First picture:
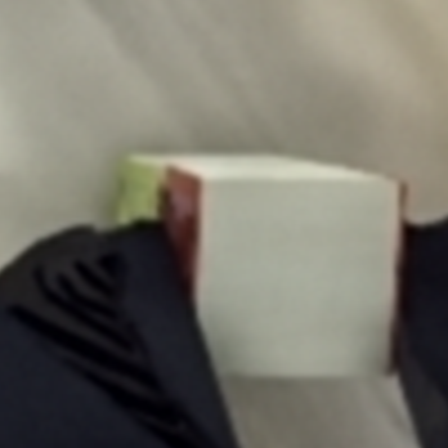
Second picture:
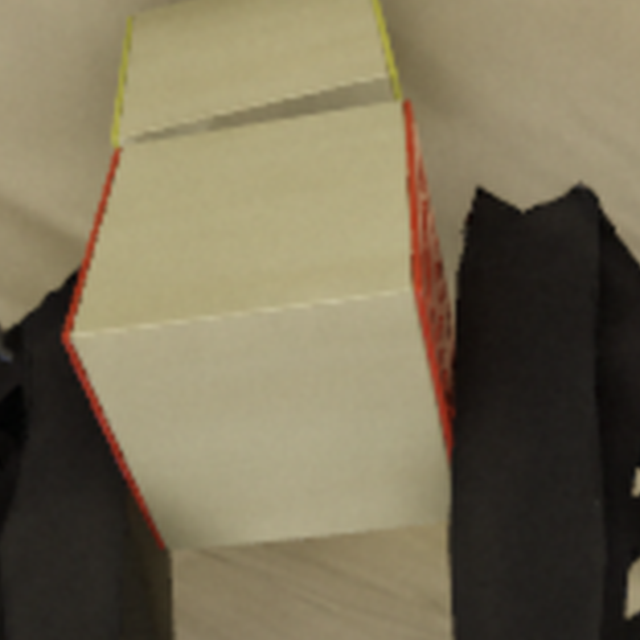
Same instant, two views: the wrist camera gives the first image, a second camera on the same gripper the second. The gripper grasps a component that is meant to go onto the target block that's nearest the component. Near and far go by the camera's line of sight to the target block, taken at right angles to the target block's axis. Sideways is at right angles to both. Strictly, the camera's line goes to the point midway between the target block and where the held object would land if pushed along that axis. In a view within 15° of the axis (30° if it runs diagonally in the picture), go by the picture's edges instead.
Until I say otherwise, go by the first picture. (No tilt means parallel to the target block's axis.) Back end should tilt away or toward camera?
away

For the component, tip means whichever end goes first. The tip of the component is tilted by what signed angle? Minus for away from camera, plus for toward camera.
-5°

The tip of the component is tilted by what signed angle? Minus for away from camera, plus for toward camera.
-5°
